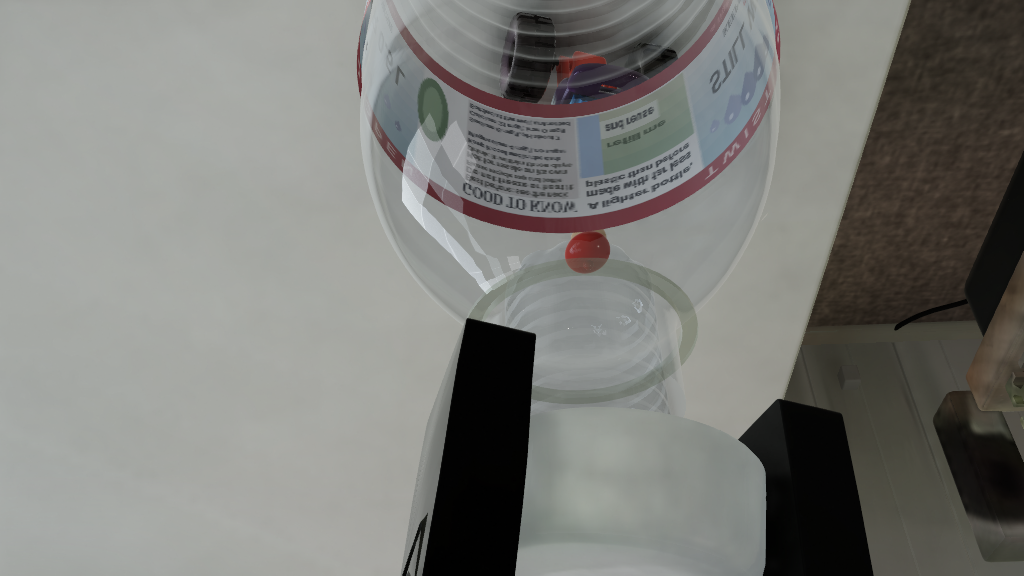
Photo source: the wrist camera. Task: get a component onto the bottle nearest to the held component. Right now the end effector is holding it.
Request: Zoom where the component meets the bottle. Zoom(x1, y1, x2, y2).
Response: zoom(360, 116, 820, 576)
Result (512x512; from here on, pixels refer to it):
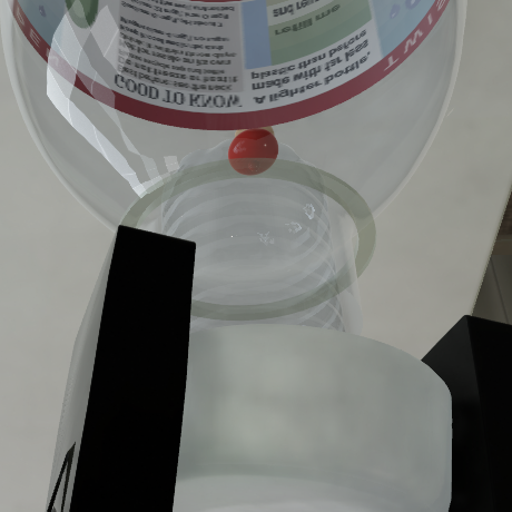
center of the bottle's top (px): (250, 330)
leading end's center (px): (292, 389)
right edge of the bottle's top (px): (364, 322)
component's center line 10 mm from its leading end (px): (285, 497)
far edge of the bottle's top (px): (256, 386)
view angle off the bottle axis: 57.7°
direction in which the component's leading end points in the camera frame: [0.13, -0.83, 0.54]
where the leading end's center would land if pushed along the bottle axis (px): (285, 316)
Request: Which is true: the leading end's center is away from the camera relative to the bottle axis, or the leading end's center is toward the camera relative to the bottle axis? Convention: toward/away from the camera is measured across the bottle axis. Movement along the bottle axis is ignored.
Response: toward
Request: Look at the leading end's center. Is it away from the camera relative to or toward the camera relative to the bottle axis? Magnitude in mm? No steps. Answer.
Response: toward, 2.2 mm
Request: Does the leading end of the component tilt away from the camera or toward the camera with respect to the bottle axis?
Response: toward
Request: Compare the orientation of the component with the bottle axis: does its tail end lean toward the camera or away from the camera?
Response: away
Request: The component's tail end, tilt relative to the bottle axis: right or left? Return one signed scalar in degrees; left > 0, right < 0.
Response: +8.2
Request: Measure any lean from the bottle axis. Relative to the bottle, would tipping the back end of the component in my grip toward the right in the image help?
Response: Yes
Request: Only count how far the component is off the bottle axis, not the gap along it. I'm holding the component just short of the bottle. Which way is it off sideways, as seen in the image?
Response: Right.
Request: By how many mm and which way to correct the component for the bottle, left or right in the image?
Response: 3.5 mm left
